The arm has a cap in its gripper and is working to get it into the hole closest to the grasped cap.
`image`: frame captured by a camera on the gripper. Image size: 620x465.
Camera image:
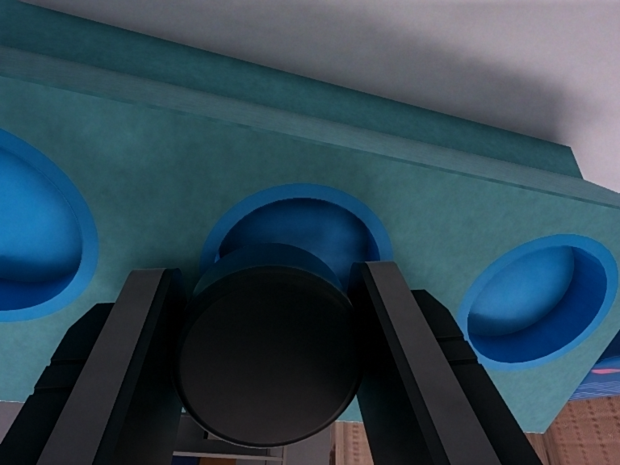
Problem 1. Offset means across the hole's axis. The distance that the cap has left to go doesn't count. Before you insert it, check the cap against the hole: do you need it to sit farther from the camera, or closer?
Closer
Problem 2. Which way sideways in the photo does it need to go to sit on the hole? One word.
right
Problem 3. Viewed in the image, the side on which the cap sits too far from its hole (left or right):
Left
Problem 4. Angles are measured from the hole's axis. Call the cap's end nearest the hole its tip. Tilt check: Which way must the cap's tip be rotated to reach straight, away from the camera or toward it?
The tip must be rotated 14.5° toward the camera.
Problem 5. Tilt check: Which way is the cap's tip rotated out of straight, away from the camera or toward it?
The tip is rotated 14.5° away from the camera.
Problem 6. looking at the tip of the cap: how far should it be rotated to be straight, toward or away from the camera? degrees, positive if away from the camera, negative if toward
-14.5°
